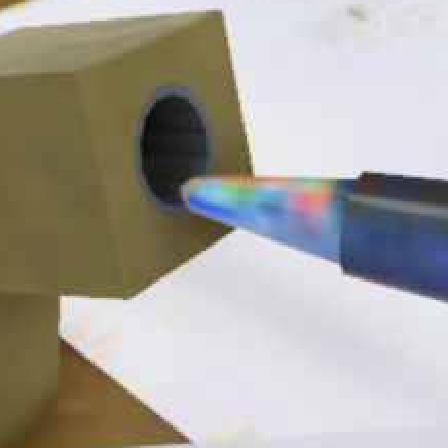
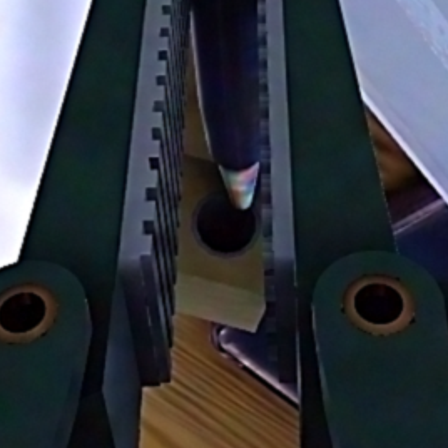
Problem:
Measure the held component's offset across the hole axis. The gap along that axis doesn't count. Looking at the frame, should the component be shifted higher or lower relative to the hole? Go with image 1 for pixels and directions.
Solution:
Higher
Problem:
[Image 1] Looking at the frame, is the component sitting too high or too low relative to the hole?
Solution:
Too low
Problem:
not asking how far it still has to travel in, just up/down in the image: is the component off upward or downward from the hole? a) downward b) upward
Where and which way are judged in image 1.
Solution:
a
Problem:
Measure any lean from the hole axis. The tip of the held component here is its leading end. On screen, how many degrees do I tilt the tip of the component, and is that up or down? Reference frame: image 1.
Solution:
9.8°, down
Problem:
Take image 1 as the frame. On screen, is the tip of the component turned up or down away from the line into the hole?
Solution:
up
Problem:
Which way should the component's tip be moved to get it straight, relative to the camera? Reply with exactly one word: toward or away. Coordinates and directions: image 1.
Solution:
away
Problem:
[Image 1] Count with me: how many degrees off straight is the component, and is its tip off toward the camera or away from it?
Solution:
15.2 degrees, toward the camera.
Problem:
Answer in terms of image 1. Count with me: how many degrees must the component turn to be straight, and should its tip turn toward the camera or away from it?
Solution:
15.2 degrees, away from the camera.
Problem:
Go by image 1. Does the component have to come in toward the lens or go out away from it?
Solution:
out
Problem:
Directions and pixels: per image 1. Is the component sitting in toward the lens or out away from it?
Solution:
in
